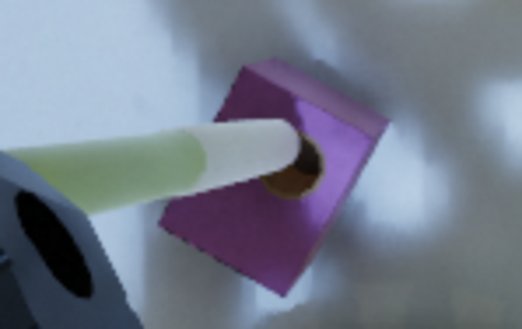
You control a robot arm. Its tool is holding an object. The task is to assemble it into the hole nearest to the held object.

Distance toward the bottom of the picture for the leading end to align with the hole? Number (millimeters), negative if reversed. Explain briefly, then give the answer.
Leading end at (276, 143), hole at (291, 165)
Gap along the axis ≈ 8.3 mm
Pushed straight in, it lands at (283, 139)
Its miss has a component of 25.6 px toward the top of the picture
Scale that way ≈ 6.65 px/mm
Offset = 25.6 / 6.65 = 3.8 mm
=> 3.8
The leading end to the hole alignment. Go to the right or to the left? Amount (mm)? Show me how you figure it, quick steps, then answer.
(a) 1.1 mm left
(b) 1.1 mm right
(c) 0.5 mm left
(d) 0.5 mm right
Leading end at (276, 143), hole at (291, 165)
Gap along the axis ≈ 8.3 mm
Pushed straight in, it lands at (283, 139)
Its miss has a component of 7.4 px to the left
Scale that way ≈ 6.66 px/mm
Offset = 7.4 / 6.66 = 1.1 mm
=> b
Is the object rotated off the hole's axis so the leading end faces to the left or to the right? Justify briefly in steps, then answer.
Leading end at (276, 143)
50 mm back along its center line: (198, 157)
If it were straight, that would be at (219, 179)
The difference has a component of 20.9 px to the left
At about 8.45 px/mm, that's 20.9 / 8.45 = 2.5 mm
Its rear end leans asin(2.5 / 50) = 3° that way, so its leading end points to the right
=> Right
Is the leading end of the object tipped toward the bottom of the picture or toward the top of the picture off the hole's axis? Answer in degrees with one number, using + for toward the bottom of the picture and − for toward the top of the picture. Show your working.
Leading end at (276, 143)
50 mm back along its center line: (198, 157)
If it were straight, that would be at (219, 179)
The difference has a component of 20.9 px toward the top of the picture
At about 8.52 px/mm, that's 20.9 / 8.52 = 2.5 mm
Its rear end leans asin(2.5 / 50) = 3° that way, so its leading end points toward the bottom of the picture
=> 3
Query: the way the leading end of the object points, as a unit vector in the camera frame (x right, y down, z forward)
[0.27, -0.02, 0.96]
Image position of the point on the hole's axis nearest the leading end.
(284, 170)
